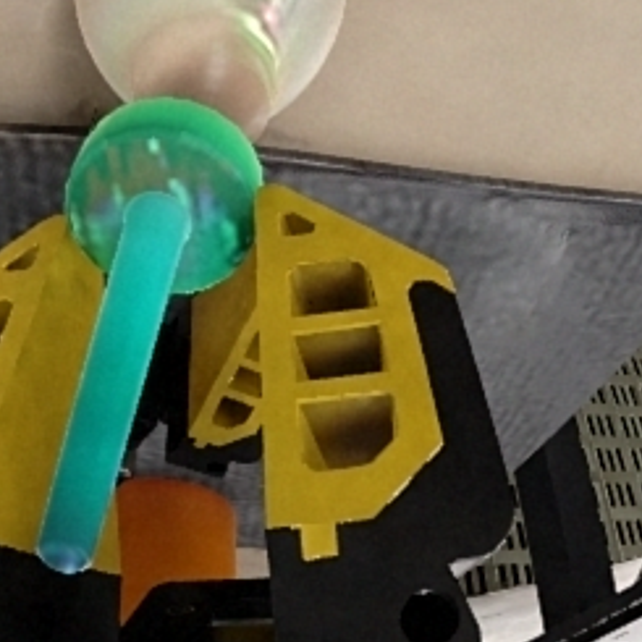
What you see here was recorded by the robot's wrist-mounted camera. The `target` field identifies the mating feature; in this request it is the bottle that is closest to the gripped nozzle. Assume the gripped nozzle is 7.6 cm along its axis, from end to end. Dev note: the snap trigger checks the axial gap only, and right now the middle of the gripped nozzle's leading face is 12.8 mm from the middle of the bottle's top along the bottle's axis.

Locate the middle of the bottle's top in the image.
(202, 109)

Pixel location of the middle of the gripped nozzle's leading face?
(170, 182)

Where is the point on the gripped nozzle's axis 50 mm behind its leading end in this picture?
(104, 386)

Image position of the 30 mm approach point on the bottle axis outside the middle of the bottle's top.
(195, 227)

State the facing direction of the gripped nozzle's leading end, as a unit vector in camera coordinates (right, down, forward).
[0.11, -0.50, 0.86]

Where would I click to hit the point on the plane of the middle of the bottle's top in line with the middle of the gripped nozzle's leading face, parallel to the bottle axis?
(174, 136)

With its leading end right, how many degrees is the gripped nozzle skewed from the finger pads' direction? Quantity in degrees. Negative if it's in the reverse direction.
1

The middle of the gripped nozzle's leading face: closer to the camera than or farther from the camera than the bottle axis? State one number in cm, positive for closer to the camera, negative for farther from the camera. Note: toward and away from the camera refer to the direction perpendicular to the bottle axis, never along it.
-0.66

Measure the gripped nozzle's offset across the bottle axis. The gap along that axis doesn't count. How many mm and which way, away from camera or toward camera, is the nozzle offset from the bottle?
6.6 mm away from the camera.

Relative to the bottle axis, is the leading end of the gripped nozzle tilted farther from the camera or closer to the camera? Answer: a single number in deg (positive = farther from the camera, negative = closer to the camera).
12

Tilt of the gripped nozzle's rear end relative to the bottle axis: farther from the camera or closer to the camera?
Closer

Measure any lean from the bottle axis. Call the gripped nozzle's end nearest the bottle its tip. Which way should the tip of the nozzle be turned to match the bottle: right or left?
Left

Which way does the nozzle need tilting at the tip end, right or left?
Left
